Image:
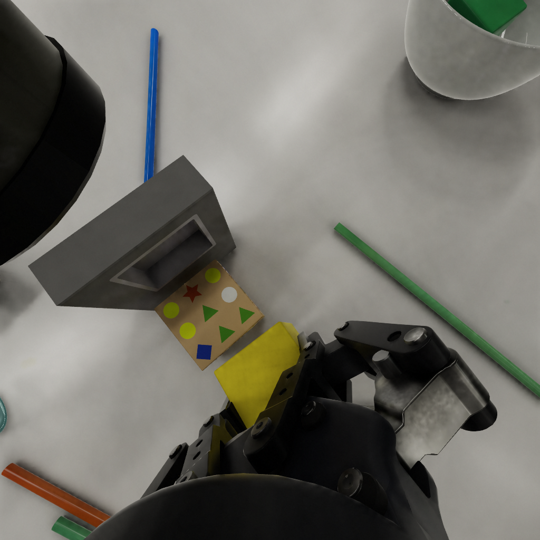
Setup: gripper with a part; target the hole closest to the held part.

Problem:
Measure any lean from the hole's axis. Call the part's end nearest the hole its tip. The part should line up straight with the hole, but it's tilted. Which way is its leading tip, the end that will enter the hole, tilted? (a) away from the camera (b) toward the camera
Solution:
a

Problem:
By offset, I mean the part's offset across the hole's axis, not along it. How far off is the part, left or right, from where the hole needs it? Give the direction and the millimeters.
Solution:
7 mm right

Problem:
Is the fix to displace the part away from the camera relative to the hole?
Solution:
No

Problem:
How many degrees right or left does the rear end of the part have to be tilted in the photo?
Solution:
7° right.

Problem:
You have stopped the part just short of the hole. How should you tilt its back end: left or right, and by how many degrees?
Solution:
Right, 7°
